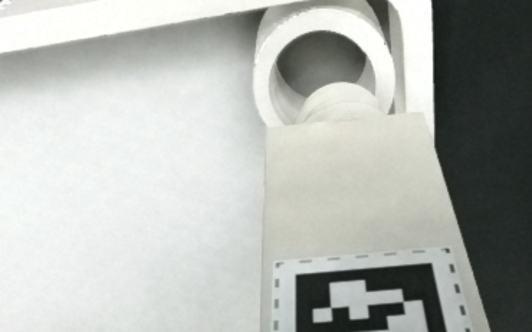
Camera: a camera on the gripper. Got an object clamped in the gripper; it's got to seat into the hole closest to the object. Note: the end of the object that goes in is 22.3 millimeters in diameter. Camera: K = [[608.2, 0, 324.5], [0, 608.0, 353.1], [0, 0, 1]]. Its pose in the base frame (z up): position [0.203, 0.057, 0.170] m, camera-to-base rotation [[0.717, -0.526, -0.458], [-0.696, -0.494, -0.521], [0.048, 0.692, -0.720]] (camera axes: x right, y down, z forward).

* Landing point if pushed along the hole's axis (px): (339, 118)
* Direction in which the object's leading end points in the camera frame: [-0.05, -0.76, 0.65]
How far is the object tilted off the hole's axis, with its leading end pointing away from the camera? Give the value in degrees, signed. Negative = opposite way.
-6
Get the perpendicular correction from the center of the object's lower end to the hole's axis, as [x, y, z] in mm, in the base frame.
[2.0, 7.9, 0.0]
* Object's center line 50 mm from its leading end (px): (358, 264)
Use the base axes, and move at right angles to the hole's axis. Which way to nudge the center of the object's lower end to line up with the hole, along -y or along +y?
+y
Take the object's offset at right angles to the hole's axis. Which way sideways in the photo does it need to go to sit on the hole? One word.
left
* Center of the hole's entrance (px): (322, 88)
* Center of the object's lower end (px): (340, 122)
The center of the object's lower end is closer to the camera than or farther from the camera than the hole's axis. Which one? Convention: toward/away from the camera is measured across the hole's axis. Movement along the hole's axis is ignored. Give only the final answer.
Farther
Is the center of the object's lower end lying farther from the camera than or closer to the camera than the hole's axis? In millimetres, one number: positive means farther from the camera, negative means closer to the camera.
7.5
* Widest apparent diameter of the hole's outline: 109 px
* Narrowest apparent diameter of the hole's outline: 106 px
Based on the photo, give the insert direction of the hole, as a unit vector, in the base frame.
[0.00, 0.00, -1.00]
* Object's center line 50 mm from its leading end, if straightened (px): (359, 242)
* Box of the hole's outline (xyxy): [269, 30, 375, 138]
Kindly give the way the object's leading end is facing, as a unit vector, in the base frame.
[0.07, 0.07, -1.00]
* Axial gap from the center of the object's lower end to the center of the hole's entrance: 2.5 mm
